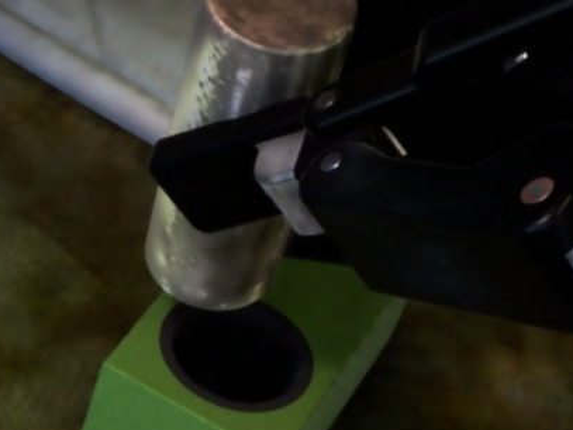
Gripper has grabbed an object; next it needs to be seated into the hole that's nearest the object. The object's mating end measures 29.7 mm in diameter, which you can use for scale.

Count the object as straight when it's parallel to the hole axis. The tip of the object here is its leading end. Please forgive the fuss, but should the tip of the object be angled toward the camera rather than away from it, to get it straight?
Yes

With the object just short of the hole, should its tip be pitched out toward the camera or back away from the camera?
Out toward the camera

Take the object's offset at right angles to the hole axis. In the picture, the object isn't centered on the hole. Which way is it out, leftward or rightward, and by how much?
Leftward, 12.7 mm

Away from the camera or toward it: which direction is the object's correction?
Toward the camera.

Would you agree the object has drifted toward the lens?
No

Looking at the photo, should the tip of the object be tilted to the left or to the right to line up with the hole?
To the left.

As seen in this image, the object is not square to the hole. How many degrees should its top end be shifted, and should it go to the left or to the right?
2.6 degrees, to the right
